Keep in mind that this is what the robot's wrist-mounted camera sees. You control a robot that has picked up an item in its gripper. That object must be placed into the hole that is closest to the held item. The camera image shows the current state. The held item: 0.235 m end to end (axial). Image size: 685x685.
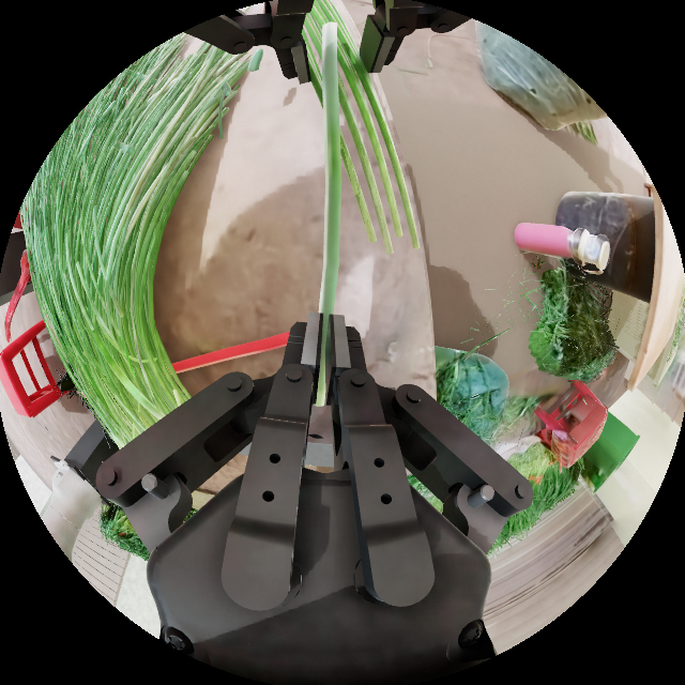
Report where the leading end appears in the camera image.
(318, 406)
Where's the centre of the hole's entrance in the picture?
(315, 436)
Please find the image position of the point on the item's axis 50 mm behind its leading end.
(315, 325)
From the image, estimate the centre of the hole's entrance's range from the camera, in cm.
16.0 cm
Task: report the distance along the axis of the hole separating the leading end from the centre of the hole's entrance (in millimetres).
24.9 mm
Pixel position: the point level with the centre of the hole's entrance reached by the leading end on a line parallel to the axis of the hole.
(319, 435)
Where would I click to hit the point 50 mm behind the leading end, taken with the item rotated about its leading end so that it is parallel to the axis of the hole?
(317, 326)
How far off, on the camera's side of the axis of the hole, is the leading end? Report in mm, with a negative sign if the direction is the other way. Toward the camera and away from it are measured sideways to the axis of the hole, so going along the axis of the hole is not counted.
-0.3
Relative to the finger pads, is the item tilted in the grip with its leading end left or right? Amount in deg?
Right, 5.8°
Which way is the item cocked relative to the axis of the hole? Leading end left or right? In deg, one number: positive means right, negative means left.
0.8
